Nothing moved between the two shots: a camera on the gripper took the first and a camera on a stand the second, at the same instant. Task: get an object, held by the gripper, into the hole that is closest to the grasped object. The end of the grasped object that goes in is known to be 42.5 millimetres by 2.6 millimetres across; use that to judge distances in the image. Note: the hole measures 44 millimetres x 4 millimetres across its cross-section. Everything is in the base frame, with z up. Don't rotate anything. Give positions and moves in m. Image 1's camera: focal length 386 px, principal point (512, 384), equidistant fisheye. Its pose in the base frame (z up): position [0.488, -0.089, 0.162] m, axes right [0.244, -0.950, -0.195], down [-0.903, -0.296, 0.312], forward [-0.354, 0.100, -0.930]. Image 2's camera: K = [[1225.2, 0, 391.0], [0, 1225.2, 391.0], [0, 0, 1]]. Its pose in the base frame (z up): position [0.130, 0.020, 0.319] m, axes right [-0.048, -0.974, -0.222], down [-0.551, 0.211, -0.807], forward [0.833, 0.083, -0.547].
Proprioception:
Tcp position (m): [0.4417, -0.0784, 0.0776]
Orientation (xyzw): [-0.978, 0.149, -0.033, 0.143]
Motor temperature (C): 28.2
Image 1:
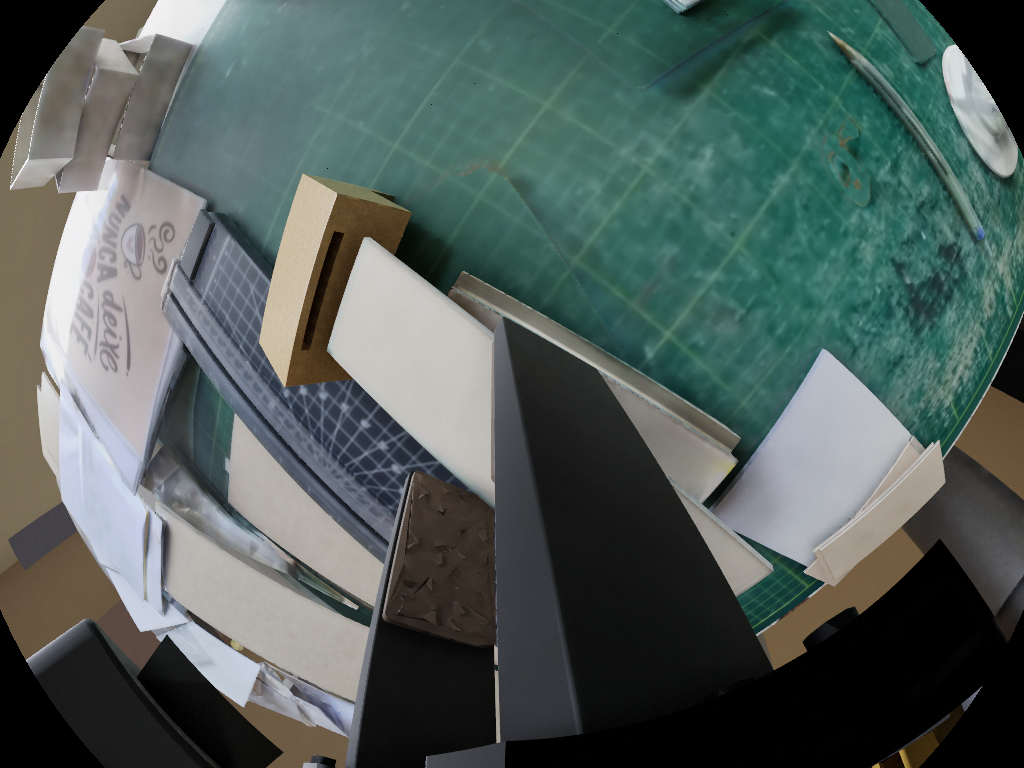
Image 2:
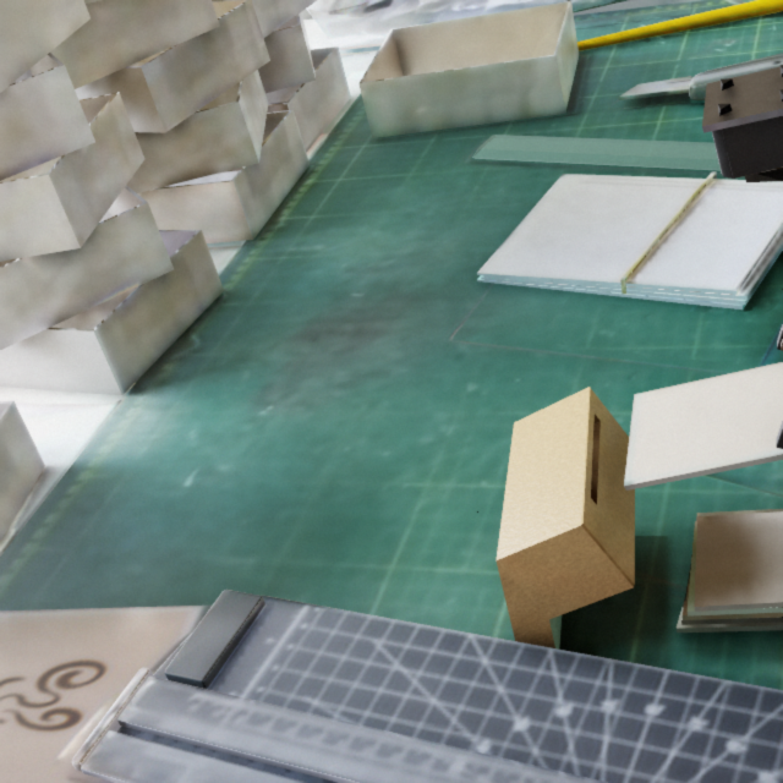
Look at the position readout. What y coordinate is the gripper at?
-0.0784
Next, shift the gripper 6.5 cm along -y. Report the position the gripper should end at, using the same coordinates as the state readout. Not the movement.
[0.4417, -0.1434, 0.0776]
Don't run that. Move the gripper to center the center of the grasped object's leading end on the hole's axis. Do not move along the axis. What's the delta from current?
[-0.0042, 0.0021, 0.0023]
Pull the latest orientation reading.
[-0.978, 0.149, -0.033, 0.143]
